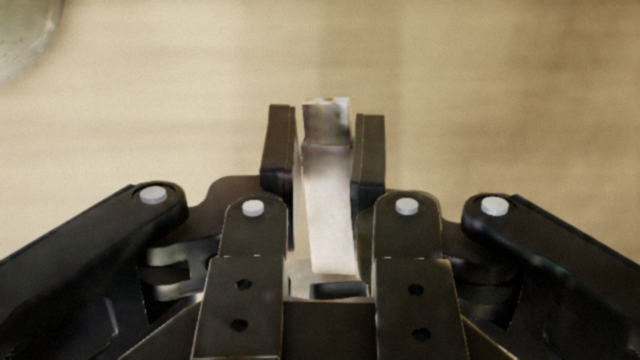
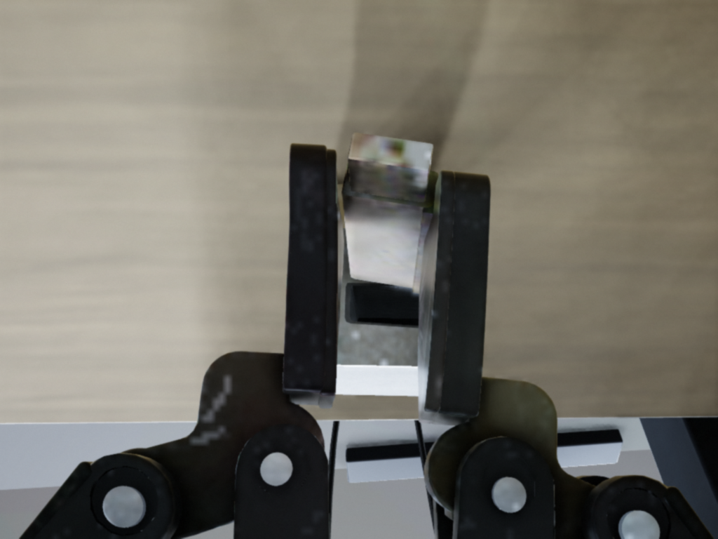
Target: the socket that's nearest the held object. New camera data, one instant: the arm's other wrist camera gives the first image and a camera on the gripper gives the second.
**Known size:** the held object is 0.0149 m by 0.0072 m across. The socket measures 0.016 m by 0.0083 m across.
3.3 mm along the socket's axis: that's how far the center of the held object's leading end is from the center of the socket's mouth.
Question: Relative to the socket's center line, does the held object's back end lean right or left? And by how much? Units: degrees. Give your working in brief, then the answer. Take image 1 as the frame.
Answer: Leading end at (338, 269)
50 mm back along its center line: (327, 112)
If it were straight, that would be at (323, 115)
The difference has a component of 4.8 px right
At about 3.93 px/mm, that's 4.8 / 3.93 = 1.2 mm
Its back end leans asin(1.2 / 50) = 1° that way, so its leading end points left
=> right, 1 deg
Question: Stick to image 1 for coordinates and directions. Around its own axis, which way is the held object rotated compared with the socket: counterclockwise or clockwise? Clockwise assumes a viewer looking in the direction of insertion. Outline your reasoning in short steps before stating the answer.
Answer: Across its leading end, its midline runs from (313, 268) to (363, 271)
Matched to the socket, that would run from (313, 271) to (363, 268)
So it's rolled about 8° clockwise
=> clockwise
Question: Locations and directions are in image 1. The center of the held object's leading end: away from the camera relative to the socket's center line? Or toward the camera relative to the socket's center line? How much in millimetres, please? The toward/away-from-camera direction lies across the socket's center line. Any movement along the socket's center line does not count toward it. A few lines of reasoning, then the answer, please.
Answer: Image 1: leading end at (338, 269), socket at (340, 292)
Image 2: leading end at (387, 271), socket at (389, 305)
Let g be the gap along the axis, d the offset away from image 1's camera, and s the offset to the right in image 1
s ≈ 0.1 mm
In image 1 it looks 6.5 mm out along the axis: 0.75 g + 0.66 d = 6.5
In image 2 it looks 6.8 mm out along the axis: 0.25 g + 0.97 d = 6.8
Solving: g = 3.2 mm, d = 6.2 mm
=> away, 6.2 mm
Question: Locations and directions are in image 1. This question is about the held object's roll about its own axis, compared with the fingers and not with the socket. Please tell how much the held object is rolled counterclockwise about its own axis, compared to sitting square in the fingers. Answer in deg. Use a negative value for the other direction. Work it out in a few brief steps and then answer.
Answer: Across its leading end, its midline runs from (313, 268) to (363, 271)
Square in the fingers, that would run from (313, 270) to (364, 268)
So it's rolled about 8° clockwise
=> -8
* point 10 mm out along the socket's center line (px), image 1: (337, 265)
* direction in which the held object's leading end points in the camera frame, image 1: [0.07, 0.87, 0.49]
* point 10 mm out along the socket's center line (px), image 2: (388, 292)
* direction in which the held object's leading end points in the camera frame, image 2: [0.02, 0.32, 0.95]
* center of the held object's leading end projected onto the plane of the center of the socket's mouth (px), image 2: (388, 276)
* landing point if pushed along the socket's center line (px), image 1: (339, 278)
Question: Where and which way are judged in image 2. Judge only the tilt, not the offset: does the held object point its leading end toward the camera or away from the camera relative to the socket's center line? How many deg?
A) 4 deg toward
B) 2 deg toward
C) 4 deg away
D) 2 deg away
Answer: B
